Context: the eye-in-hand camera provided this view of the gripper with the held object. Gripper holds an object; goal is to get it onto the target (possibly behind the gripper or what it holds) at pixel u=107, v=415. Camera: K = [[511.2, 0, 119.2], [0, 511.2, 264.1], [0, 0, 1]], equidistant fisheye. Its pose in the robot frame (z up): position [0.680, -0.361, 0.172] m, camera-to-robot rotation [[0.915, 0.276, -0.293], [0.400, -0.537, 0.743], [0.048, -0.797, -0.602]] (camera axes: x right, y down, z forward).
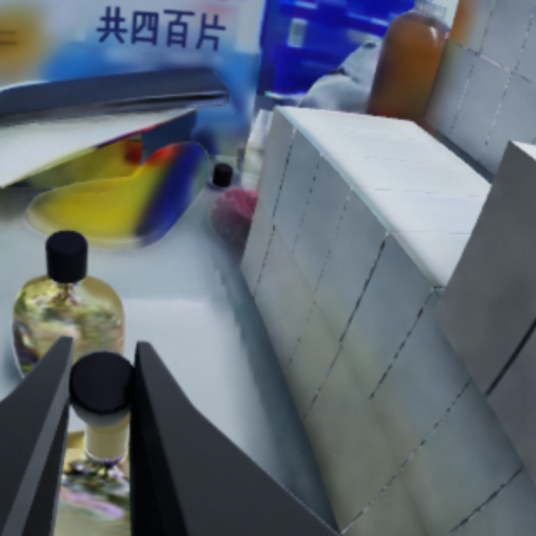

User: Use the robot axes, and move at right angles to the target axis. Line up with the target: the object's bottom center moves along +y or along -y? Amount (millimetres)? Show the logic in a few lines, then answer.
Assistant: Move right ≈ 1.7 mm, along [0.92, 0.38, 0.00]
Move to the far side ≈ -0.4 mm, along [-0.38, 0.92, 0.00]
y: 1.7 × 0.38 + -0.4 × 0.92 = 0.3 mm
=> +y, 0.3 mm

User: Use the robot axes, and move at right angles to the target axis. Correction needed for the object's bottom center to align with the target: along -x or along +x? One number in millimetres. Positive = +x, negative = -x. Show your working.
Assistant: Move right ≈ 1.7 mm, along [0.92, 0.38, 0.00]
Move to the far side ≈ -0.4 mm, along [-0.38, 0.92, 0.00]
x: 1.7 × 0.92 + -0.4 × -0.38 = 1.7 mm
=> +1.7

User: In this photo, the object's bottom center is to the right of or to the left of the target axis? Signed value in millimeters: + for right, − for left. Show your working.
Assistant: Bottom at (101, 397), target at (107, 415)
Gap along the axis ≈ 6.7 mm
Pushed straight on, it lands at (101, 413)
Its miss has a component of 6.8 px left
Scale that way ≈ 4.05 px/mm
Offset = 6.8 / 4.05 = 1.7 mm
=> -1.7

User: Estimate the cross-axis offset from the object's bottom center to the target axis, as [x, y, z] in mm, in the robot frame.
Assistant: [1.7, 0.2, 0.0]

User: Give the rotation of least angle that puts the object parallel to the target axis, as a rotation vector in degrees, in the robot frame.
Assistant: [-21, -10, 0]

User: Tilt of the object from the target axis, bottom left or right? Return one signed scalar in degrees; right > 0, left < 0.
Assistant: -1

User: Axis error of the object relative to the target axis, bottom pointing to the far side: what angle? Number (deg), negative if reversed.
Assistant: +24

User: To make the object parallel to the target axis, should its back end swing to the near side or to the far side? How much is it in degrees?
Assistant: Far side, 24°
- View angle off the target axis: 36°
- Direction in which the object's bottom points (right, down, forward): [-0.05, 0.49, 0.87]
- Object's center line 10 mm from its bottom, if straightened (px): (102, 369)
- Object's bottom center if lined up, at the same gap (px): (108, 398)
